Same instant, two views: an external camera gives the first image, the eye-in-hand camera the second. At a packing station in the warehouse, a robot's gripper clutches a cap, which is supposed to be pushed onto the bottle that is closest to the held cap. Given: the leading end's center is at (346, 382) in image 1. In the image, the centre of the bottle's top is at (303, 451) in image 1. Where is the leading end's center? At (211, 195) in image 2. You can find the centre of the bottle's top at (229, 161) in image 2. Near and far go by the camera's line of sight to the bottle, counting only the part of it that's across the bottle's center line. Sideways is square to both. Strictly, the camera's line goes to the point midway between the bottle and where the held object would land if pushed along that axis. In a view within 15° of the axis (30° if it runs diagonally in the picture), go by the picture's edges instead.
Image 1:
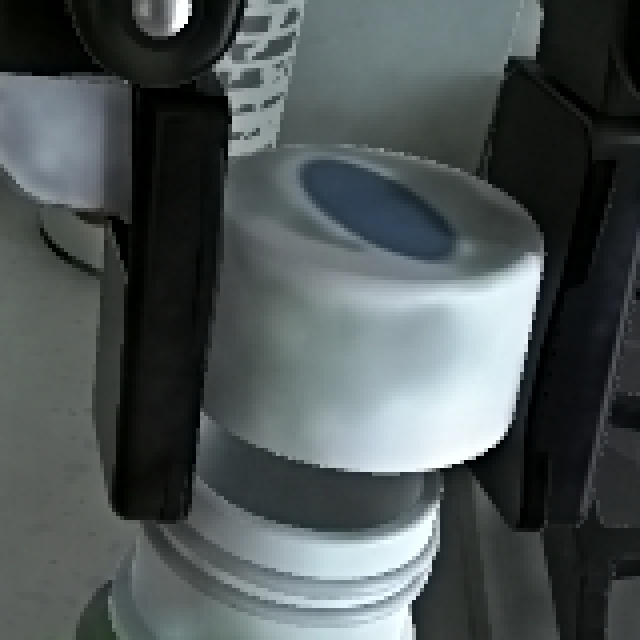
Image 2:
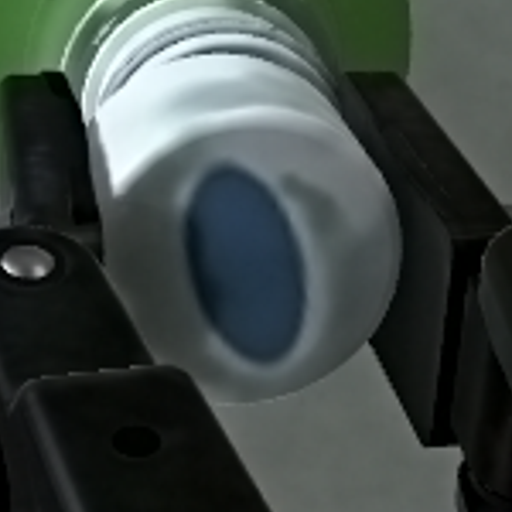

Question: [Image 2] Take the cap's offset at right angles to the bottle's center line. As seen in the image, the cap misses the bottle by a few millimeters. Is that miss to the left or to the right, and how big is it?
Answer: To the left, 3.1 mm
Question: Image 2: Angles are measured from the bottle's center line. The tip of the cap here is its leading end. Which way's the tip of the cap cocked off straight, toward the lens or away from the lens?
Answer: Toward
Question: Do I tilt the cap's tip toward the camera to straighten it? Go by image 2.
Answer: No.
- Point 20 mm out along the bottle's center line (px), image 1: (349, 257)
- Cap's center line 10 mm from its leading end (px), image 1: (363, 281)
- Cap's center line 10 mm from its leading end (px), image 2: (231, 235)
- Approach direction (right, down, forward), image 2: [-0.02, -0.24, 0.97]
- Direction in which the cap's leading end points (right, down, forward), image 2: [-0.07, -0.30, 0.95]
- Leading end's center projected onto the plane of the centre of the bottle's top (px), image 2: (202, 174)
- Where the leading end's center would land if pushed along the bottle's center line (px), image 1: (330, 444)
